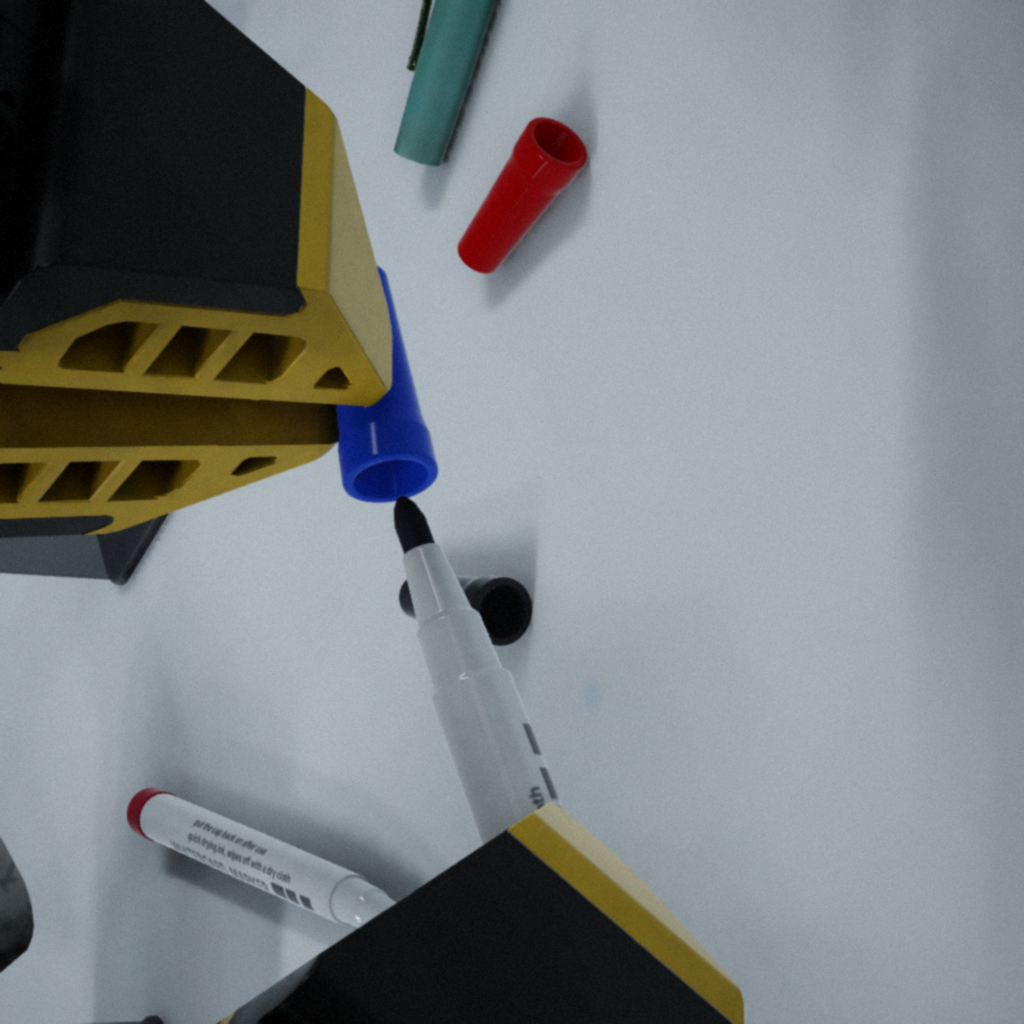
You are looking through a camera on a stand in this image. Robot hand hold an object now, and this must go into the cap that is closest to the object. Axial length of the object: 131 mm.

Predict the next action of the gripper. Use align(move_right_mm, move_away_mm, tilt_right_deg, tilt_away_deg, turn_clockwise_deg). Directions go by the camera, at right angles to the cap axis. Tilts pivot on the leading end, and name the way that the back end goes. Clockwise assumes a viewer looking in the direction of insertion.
align(-0.9, 3.8, -9, -7, 0)
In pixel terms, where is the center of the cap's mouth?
(391, 479)
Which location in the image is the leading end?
(400, 497)
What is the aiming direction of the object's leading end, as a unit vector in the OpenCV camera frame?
[-0.34, -0.88, 0.34]
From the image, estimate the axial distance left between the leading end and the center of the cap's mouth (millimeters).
5.2
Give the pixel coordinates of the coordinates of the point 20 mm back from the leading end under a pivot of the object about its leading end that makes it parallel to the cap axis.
(424, 625)
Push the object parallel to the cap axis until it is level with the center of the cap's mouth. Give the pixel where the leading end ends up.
(395, 465)
